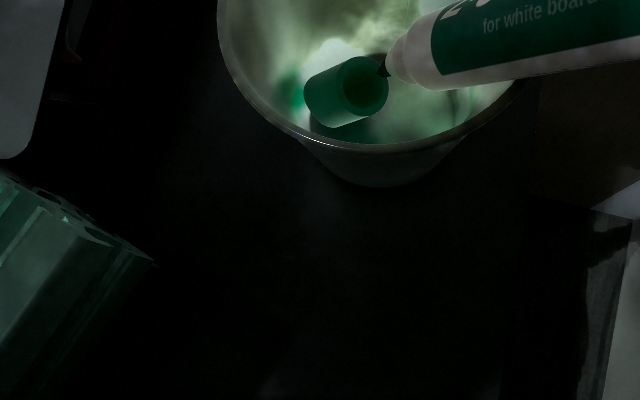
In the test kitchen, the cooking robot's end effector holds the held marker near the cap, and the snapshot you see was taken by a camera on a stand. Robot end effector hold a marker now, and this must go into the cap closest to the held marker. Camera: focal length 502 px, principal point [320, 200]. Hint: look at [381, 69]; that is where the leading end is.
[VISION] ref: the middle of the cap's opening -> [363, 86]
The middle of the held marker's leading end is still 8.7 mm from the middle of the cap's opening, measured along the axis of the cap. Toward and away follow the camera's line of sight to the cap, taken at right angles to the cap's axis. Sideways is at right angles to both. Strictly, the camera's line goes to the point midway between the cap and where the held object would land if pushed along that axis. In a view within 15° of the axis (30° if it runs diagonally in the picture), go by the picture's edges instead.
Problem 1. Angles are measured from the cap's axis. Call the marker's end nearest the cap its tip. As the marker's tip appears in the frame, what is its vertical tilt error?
Tip tilted up

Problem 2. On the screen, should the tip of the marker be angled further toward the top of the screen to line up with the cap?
No

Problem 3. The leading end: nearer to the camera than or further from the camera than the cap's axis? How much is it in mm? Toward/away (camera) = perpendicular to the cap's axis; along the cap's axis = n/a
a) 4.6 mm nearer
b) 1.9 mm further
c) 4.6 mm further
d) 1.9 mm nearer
b

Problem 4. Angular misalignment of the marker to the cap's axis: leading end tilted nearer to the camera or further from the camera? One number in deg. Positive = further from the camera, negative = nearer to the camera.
-1

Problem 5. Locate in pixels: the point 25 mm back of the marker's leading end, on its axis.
[444, 52]

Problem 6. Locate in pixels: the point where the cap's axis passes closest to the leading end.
[379, 80]

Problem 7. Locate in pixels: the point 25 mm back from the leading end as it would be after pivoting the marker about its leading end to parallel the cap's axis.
[440, 46]

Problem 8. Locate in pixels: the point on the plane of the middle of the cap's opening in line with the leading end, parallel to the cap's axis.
[366, 75]

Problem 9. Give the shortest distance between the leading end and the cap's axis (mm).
3.1
